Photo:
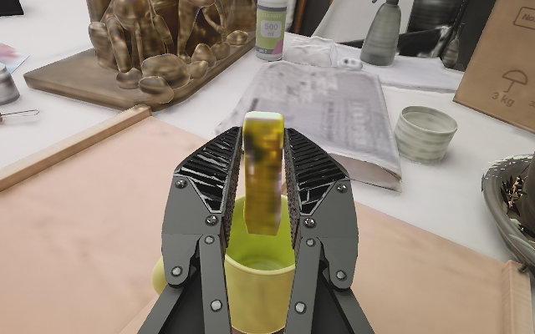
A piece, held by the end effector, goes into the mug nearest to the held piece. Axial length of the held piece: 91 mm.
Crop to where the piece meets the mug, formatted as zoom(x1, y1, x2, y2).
zoom(120, 60, 380, 320)
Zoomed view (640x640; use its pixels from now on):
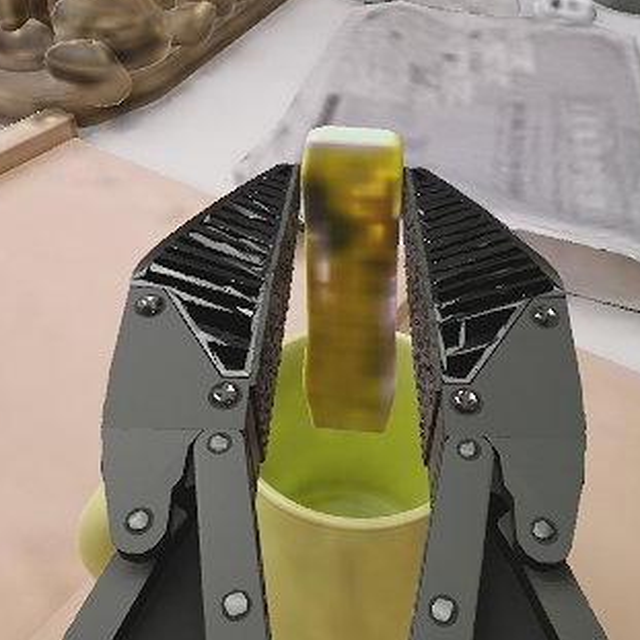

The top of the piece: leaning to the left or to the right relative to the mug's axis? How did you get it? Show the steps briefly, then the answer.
Lower end at (350, 422)
50 mm back along its center line: (350, 286)
If it were straight, that would be at (361, 294)
The difference has a component of 11.2 px to the left
At about 3.9 px/mm, that's 11.2 / 3.9 = 2.9 mm
Its top leans asin(2.9 / 50) = 3° that way, so its lower end points to the right
Answer: left

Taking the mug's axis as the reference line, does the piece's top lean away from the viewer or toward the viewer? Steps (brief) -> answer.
If it were straight, the piece would be seen about 40° from end-on
It's seen about 44° from end-on
Its top leans 44 - 40 = 4° away from the viewer, so its lower end points toward the viewer
Answer: away

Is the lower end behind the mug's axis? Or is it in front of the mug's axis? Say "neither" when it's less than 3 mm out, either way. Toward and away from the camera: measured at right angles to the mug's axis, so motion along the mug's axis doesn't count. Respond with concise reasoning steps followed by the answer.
Lower end at (350, 422), mug at (357, 411)
Gap along the axis ≈ 2.4 mm
Pushed straight in, it lands at (349, 427)
Its miss has a component of 16.6 px toward the viewer
Scale that way ≈ 2.61 px/mm
Offset = 16.6 / 2.61 = 6.4 mm
Answer: in front

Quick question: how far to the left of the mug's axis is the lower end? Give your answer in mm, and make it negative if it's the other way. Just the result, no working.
2.0

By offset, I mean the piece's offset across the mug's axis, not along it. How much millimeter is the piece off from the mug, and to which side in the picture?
2.0 mm to the left

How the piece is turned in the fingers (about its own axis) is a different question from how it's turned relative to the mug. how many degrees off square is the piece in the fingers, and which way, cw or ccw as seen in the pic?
6° cw
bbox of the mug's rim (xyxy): [236, 329, 477, 517]
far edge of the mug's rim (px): (364, 329)
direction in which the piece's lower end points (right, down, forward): [-0.01, 0.82, 0.57]
